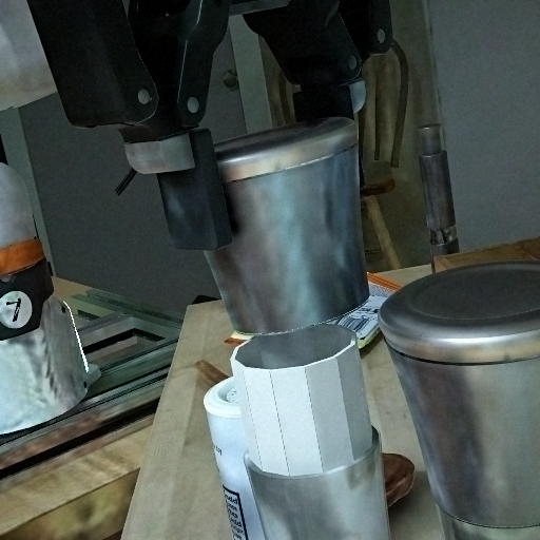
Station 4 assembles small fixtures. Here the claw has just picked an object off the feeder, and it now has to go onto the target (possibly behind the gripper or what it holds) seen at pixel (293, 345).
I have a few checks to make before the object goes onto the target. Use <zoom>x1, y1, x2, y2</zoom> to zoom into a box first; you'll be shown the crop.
<zoom>140, 100, 470, 430</zoom>
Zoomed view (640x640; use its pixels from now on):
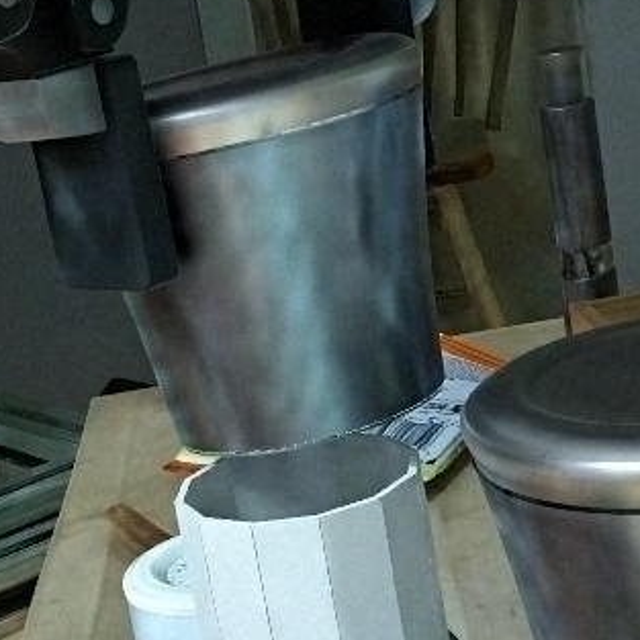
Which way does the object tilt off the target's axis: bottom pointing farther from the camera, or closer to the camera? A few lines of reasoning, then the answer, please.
Bottom at (311, 409)
50 mm back along its center line: (245, 135)
If it were straight, that would be at (262, 133)
The difference has a component of 2.7 px farther from the camera
At about 0.95 px/mm, that's 2.7 / 0.95 = 2.8 mm
Its top leans asin(2.8 / 50) = 3° that way, so its bottom points closer to the camera
Final answer: Closer
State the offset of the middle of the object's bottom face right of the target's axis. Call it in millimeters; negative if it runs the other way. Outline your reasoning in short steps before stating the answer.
Bottom at (311, 409), target at (297, 476)
Gap along the axis ≈ 7.6 mm
Pushed straight on, it lands at (319, 449)
Its miss has a component of 26.4 px right
Scale that way ≈ 5.71 px/mm
Offset = 26.4 / 5.71 = 4.6 mm
Final answer: 4.6
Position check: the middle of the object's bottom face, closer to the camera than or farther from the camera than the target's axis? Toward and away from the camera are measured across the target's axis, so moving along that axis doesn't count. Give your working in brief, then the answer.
Bottom at (311, 409), target at (297, 476)
Gap along the axis ≈ 7.6 mm
Pushed straight on, it lands at (319, 449)
Its miss has a component of 22.8 px farther from the camera
Scale that way ≈ 1.88 px/mm
Offset = 22.8 / 1.88 = 12.1 mm
Final answer: Farther
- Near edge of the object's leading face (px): (318, 445)
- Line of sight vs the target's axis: 70 degrees
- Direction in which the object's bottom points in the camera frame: [0.23, 0.95, 0.20]
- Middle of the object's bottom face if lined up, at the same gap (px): (289, 434)
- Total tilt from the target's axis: 5 degrees
